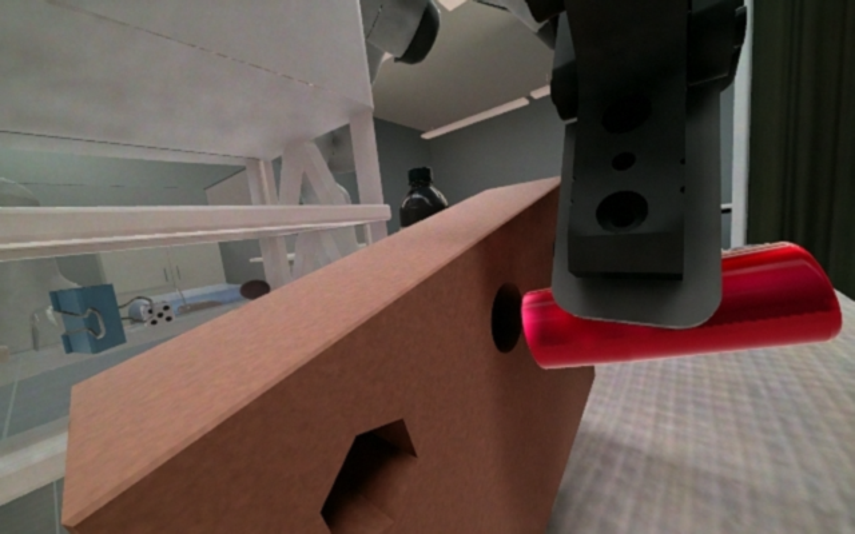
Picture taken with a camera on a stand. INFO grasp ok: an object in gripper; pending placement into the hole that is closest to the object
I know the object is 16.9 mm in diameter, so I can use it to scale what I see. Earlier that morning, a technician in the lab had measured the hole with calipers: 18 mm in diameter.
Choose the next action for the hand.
Tilt the object's back end 16° down in the image and 2° toward the camera, pivoting on its leading end. Move the object 2.0 mm up in the image and 3.2 mm away from the camera. Then guide it straight in.
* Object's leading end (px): (536, 329)
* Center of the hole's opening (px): (508, 317)
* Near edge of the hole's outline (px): (491, 314)
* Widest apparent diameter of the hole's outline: 72 px
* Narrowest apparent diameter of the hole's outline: 32 px
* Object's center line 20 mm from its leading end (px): (642, 313)
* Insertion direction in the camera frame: [-0.76, 0.00, 0.65]
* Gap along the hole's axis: 8.6 mm
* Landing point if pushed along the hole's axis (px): (502, 324)
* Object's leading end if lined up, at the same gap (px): (542, 321)
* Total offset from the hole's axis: 3.8 mm
